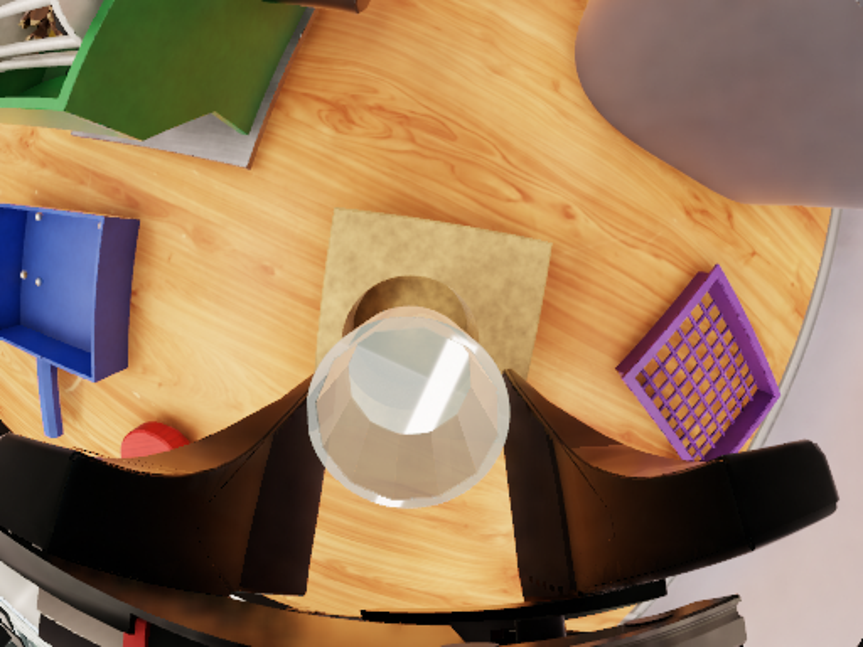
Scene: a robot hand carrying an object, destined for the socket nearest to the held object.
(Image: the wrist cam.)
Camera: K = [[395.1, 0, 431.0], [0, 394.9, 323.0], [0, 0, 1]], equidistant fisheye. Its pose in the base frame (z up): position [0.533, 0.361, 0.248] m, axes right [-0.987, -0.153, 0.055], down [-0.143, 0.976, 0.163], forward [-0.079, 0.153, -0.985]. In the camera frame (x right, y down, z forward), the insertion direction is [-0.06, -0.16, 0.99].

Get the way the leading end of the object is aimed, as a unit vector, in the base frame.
[-0.02, 0.07, -1.00]

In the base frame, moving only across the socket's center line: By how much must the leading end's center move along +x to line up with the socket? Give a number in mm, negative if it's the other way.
1

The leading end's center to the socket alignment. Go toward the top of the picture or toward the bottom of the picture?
up

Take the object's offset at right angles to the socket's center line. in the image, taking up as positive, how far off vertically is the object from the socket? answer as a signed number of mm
-11 mm

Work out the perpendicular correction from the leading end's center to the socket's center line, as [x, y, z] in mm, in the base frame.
[1.4, -11.3, 0.0]

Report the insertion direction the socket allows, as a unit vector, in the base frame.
[0.00, 0.00, -1.00]

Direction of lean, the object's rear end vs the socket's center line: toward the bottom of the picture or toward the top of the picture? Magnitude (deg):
4° up

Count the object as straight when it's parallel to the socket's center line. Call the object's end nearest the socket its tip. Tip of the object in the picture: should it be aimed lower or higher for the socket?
higher

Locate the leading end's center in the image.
(409, 372)

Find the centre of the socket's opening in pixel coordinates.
(410, 345)

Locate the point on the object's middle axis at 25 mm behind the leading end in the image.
(409, 386)

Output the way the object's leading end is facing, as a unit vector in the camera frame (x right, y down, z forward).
[-0.04, -0.09, 1.00]

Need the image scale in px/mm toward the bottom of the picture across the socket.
2.1

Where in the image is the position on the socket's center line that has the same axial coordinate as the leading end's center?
(410, 347)

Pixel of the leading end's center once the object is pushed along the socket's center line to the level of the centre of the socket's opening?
(409, 369)

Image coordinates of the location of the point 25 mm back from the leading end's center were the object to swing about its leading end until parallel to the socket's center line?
(410, 390)
